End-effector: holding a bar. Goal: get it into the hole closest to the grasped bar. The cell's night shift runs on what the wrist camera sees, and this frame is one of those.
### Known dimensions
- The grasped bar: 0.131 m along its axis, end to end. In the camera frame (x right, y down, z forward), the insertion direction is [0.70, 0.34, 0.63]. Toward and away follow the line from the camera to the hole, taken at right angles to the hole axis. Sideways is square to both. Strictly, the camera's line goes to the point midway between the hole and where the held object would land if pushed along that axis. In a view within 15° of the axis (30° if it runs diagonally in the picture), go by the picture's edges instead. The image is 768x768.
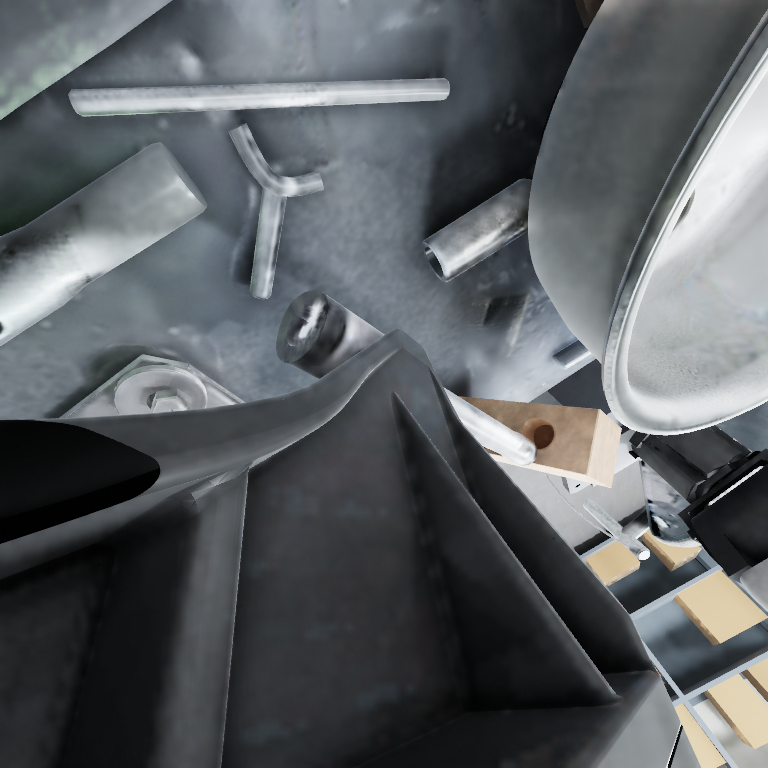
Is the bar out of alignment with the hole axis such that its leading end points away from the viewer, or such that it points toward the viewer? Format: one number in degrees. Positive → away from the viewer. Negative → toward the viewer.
5

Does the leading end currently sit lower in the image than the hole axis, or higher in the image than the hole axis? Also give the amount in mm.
Lower, 11 mm

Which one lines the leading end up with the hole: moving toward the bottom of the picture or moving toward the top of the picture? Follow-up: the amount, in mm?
Up, 11 mm
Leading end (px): (522, 450)
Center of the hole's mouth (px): (537, 432)
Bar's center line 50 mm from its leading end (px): (472, 422)
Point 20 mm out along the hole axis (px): (517, 421)
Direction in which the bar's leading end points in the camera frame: [0.64, 0.34, 0.69]
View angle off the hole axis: 28°
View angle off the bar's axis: 24°
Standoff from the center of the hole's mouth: 3 mm
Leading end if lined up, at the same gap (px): (534, 431)
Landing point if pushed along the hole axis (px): (525, 452)
